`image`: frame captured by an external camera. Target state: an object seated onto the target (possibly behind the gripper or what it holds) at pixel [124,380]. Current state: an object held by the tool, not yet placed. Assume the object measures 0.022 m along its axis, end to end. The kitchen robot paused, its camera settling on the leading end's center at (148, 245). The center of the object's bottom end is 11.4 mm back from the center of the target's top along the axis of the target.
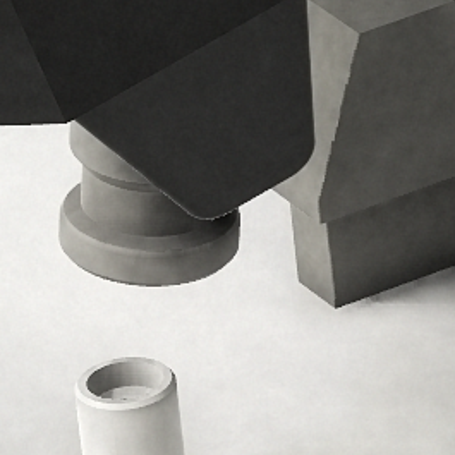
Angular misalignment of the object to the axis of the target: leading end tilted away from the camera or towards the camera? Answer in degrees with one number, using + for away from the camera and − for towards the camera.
+1

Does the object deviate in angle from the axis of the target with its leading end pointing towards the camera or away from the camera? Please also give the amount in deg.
1° away

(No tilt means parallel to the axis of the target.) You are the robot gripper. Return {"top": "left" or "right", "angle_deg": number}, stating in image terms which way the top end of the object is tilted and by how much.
{"top": "right", "angle_deg": 8}
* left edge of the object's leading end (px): (58, 244)

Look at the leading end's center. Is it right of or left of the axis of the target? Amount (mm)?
3.2 mm right
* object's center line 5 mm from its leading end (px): (150, 190)
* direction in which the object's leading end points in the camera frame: [-0.04, 0.87, 0.48]
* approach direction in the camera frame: [0.10, 0.88, 0.47]
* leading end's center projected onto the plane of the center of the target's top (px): (163, 369)
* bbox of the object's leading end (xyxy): [58, 201, 238, 289]

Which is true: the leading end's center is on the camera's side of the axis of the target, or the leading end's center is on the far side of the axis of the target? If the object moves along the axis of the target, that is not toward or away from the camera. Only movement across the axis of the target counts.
far side

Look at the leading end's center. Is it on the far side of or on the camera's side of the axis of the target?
far side
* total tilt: 8°
